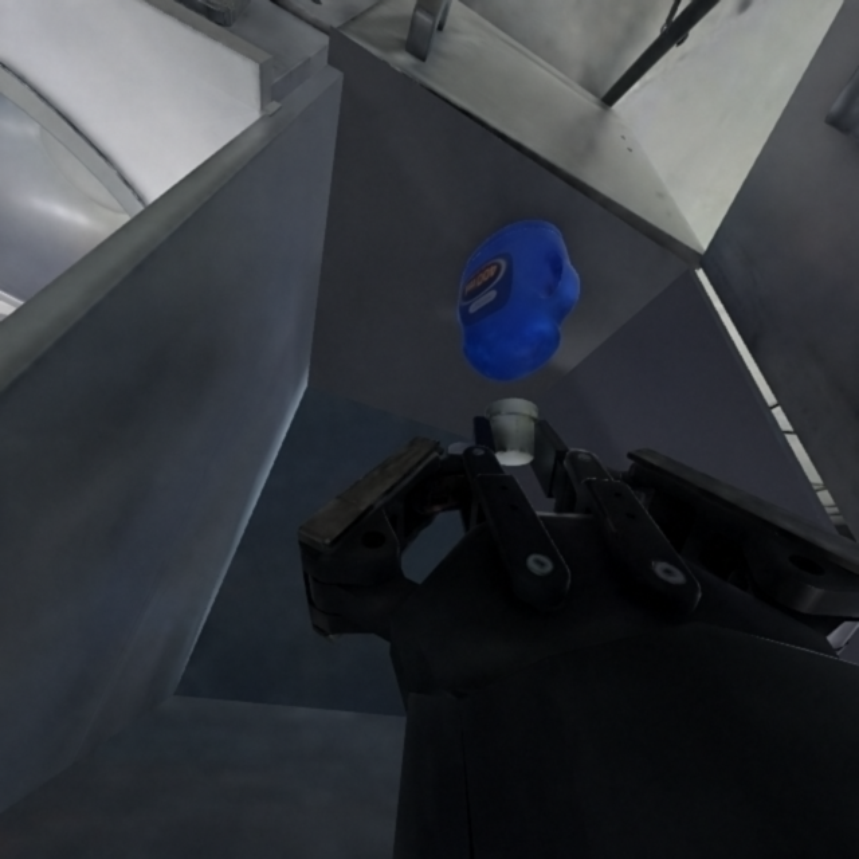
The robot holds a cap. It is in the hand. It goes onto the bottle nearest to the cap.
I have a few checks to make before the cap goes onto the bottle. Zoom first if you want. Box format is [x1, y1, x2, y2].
[420, 340, 600, 520]
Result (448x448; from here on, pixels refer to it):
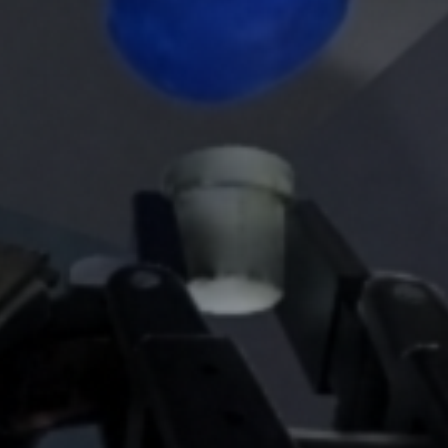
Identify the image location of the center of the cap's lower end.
x=225, y=178
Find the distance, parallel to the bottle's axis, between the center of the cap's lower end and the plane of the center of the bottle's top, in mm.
28.3 mm
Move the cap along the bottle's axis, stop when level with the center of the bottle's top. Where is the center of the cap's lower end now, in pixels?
x=223, y=73
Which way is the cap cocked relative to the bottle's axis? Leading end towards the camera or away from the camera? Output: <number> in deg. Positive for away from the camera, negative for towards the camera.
-8
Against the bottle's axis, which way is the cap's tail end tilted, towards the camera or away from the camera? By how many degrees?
Away, 8°
